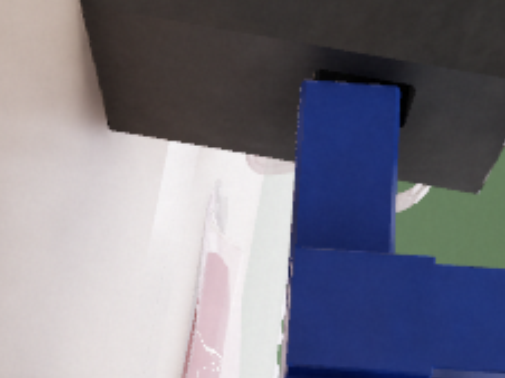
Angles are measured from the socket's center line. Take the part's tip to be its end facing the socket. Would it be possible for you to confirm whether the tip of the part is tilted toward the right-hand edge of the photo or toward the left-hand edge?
It is tilted toward the left-hand edge.

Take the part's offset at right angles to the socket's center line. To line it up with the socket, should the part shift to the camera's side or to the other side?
the other side

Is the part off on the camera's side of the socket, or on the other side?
the camera's side

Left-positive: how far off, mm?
2 mm
